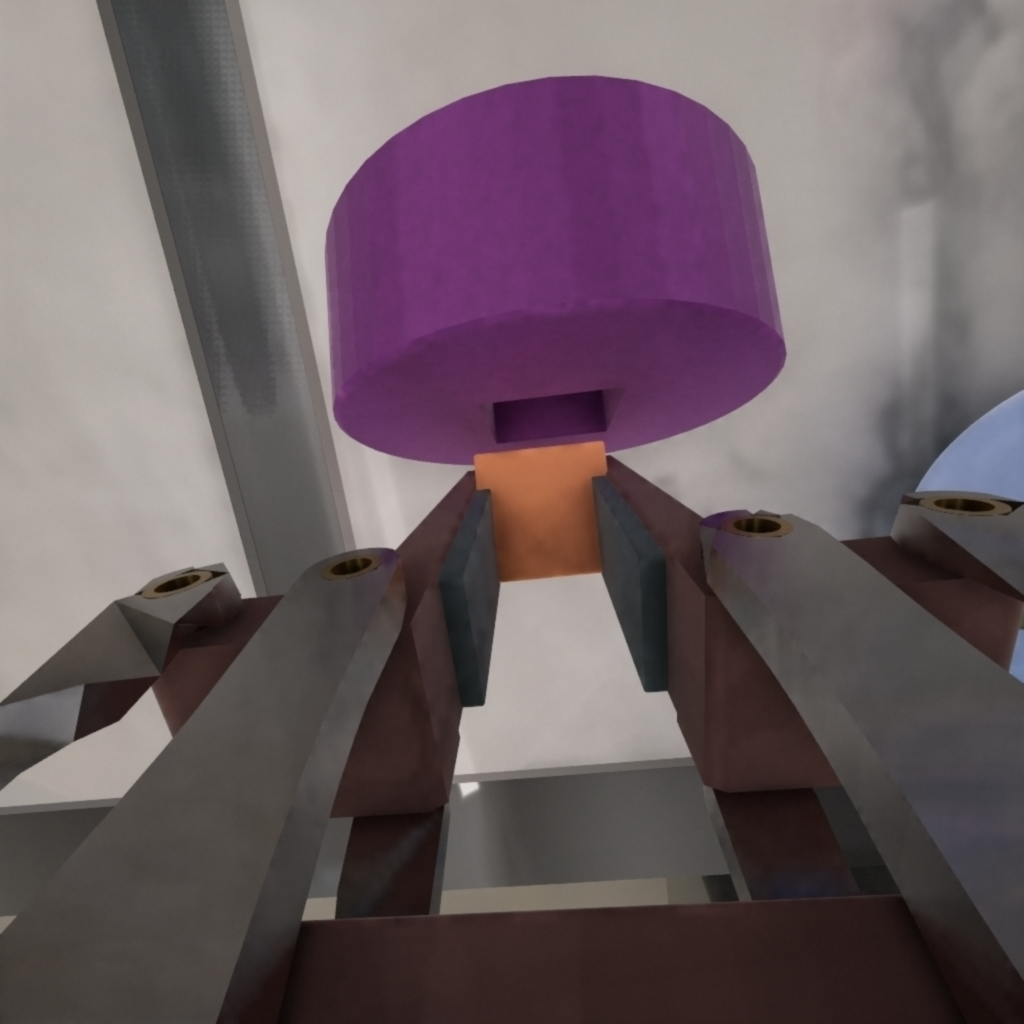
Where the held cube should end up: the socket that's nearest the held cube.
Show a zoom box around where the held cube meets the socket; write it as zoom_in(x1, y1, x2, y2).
zoom_in(390, 280, 700, 590)
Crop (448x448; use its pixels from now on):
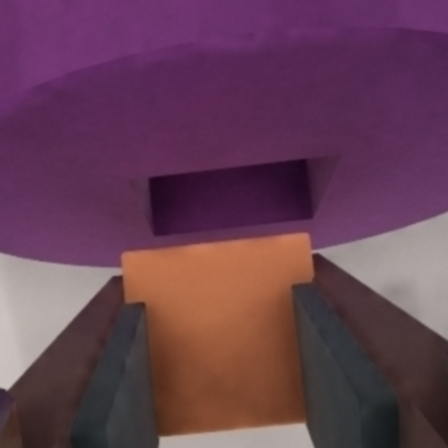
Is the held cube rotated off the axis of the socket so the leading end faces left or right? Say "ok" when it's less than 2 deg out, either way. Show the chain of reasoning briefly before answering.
Leading end at (213, 262)
20 mm back along its center line: (226, 381)
If it were straight, that would be at (225, 381)
The difference has a component of 0.6 px right
At about 6.09 px/mm, that's 0.6 / 6.09 = 0.1 mm
Its back end leans asin(0.1 / 20) = 0° that way
Final answer: ok
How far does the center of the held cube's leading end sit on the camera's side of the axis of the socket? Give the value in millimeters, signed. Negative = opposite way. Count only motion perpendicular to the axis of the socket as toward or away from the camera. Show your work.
Leading end at (213, 262), socket at (233, 202)
Gap along the axis ≈ 8.8 mm
Pushed straight in, it lands at (208, 212)
Its miss has a component of 7.3 px away from the camera
Scale that way ≈ 1.78 px/mm
Offset = 7.3 / 1.78 = 4.1 mm
Final answer: -4.1
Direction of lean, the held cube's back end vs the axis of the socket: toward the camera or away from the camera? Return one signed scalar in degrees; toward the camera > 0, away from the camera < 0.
0
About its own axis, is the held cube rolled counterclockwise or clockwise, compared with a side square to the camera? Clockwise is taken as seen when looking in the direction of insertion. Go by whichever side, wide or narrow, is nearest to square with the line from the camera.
clockwise
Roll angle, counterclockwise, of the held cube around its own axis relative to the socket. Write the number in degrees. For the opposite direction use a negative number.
-2
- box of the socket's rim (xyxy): [127, 154, 342, 236]
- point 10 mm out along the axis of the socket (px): (239, 262)
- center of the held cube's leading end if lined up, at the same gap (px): (238, 254)
